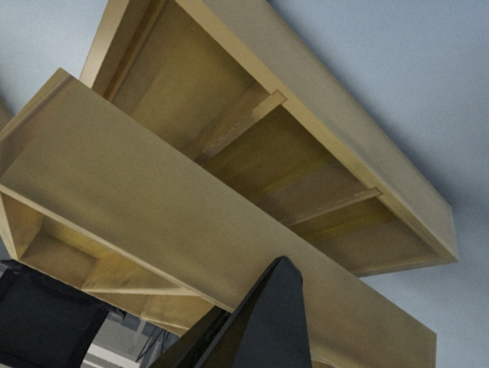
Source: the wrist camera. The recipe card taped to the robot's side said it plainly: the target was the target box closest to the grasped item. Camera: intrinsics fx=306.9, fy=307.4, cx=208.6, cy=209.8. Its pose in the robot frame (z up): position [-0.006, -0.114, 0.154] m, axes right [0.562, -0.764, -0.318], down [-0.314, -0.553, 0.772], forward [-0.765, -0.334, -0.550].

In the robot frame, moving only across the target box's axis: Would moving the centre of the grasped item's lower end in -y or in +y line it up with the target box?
+y

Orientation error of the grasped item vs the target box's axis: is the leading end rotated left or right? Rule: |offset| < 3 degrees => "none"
none

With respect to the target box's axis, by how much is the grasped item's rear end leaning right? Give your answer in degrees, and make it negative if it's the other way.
-1

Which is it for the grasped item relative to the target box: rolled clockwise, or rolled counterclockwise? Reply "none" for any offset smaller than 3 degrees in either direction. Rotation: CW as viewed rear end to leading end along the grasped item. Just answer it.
none

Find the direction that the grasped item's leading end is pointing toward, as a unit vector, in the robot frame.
[0.13, 0.04, -0.99]

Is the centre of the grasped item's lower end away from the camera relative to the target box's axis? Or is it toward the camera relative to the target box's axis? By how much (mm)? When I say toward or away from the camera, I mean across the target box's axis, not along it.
away, 21 mm

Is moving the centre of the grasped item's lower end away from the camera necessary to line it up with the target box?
no

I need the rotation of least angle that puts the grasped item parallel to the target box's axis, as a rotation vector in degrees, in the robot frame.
[-2, 8, 0]

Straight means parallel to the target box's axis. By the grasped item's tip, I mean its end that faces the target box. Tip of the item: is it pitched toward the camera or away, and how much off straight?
Toward, 8°

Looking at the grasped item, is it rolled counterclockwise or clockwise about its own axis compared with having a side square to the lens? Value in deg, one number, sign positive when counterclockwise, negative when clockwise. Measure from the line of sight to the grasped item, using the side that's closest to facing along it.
-20

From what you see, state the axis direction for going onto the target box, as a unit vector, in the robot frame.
[0.00, 0.00, -1.00]
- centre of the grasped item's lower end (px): (176, 261)
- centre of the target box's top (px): (190, 223)
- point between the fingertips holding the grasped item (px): (289, 282)
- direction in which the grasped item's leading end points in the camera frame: [0.36, -0.83, 0.43]
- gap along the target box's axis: 23 mm
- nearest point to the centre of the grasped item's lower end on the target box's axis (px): (178, 249)
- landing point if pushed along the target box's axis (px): (187, 236)
